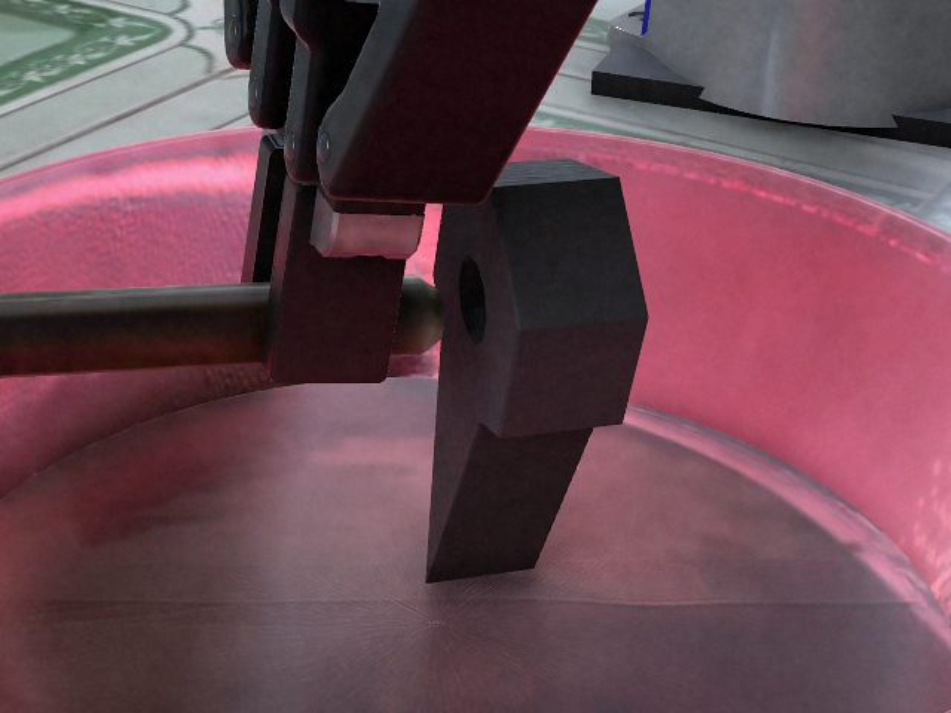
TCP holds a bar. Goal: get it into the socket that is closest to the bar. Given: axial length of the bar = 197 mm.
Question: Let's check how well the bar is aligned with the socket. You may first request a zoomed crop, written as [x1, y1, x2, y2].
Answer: [180, 80, 620, 520]
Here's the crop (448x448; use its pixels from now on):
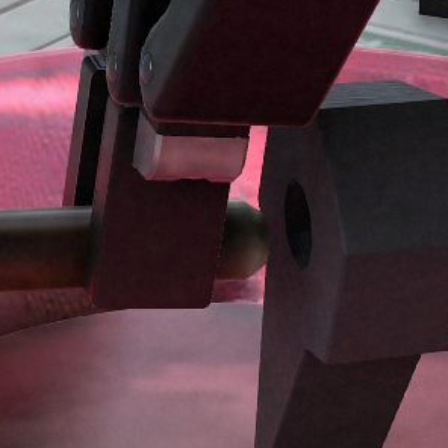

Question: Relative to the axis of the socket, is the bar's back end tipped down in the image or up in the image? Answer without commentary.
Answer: up

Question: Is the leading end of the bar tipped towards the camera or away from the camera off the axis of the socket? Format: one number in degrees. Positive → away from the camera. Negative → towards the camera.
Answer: 3

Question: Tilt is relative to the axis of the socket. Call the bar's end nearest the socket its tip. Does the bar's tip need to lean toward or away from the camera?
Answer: It needs to lean toward the camera.

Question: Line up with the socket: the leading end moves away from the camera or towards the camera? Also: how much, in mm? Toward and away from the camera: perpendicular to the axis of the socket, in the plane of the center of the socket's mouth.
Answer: away, 1 mm

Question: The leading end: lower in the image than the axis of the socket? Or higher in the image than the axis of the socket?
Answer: lower
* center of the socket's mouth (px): (297, 224)
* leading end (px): (268, 239)
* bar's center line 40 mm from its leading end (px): (56, 249)
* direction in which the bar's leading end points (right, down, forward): [0.94, -0.05, 0.34]
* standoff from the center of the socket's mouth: 6 mm
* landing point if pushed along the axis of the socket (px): (300, 235)
